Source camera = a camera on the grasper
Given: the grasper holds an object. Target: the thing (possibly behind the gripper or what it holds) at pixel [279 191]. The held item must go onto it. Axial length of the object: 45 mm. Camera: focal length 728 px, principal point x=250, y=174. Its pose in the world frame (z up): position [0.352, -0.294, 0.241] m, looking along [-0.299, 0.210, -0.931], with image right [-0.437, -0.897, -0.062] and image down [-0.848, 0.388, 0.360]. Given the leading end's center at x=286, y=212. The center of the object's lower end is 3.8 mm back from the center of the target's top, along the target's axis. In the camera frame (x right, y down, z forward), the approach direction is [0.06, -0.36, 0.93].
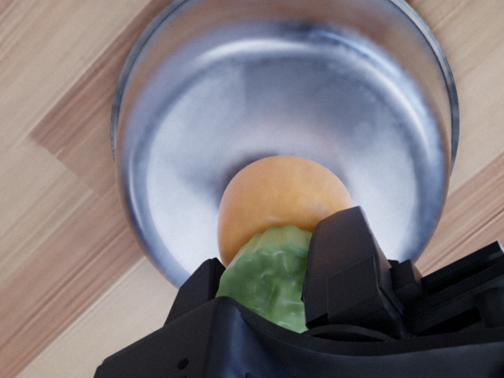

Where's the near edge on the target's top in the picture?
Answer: x=286, y=40
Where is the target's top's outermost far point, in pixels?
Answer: x=272, y=321
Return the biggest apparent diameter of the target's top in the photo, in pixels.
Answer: 302
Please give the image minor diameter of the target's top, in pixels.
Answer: 278
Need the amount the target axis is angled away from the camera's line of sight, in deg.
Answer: 22
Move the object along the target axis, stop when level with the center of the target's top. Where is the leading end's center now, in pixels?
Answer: x=286, y=206
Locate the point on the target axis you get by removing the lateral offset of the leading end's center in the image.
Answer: x=278, y=196
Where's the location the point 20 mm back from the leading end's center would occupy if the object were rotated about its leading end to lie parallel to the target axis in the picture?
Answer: x=285, y=243
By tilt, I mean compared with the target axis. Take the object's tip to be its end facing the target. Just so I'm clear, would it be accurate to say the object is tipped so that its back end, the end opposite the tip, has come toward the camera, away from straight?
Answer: No
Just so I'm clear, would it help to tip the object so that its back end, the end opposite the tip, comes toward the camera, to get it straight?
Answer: Yes
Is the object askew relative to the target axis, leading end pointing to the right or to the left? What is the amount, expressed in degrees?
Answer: 1° left
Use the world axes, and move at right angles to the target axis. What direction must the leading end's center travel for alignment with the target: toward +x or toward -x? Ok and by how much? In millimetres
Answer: 5.2 mm +x
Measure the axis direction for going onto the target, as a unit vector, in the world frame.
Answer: [0.00, 0.00, -1.00]
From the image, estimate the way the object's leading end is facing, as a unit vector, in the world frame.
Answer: [0.13, -0.05, -0.99]
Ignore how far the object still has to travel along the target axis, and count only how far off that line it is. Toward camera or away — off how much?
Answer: 4.6 mm away from the camera.
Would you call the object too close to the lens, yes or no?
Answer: No
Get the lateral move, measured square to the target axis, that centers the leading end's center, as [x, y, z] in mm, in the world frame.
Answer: [5.2, 0.0, 0.0]
